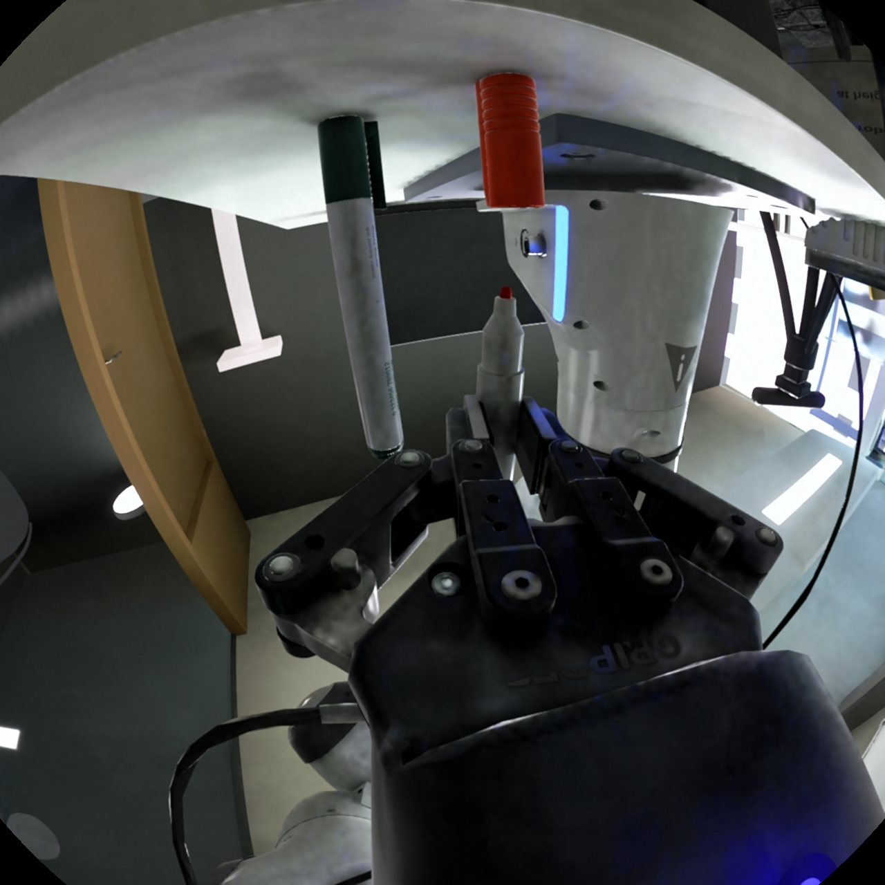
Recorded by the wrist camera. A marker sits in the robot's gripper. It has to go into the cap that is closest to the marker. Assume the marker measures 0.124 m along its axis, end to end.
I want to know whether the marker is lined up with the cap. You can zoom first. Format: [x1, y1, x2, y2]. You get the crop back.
[400, 140, 630, 370]
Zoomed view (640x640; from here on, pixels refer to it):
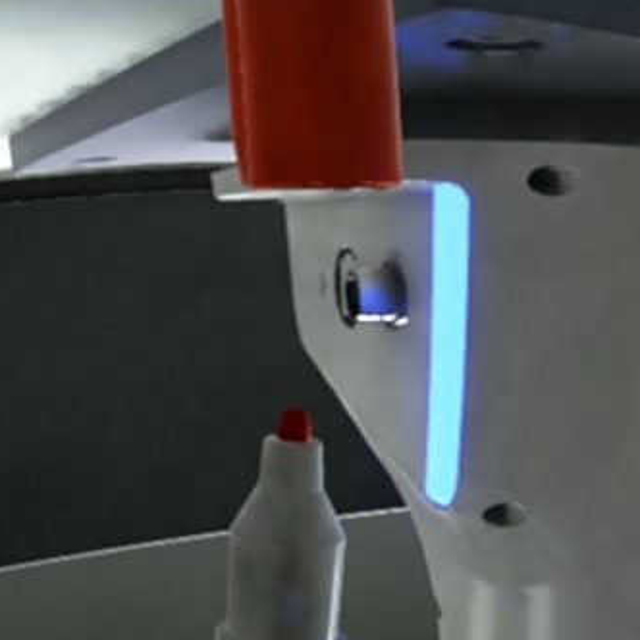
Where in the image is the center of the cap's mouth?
(325, 185)
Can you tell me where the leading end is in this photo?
(294, 408)
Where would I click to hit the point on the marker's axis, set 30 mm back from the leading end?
(281, 633)
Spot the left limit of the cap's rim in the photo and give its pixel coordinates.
(257, 188)
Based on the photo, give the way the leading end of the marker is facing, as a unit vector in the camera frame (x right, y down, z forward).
[0.00, -0.84, -0.54]
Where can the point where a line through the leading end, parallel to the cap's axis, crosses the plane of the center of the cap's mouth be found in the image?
(280, 189)
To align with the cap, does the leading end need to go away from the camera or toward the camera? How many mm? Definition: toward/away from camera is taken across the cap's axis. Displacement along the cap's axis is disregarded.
Unclear from this view: somewhere between 23.0 mm toward and 0.0 mm. A closer look or another angle would help.
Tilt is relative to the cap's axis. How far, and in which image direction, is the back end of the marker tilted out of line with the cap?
5.9° to the left
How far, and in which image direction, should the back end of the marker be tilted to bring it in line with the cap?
5.9° to the right
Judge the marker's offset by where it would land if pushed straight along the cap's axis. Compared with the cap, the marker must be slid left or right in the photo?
Right
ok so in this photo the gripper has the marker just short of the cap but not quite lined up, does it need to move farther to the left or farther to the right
farther to the right
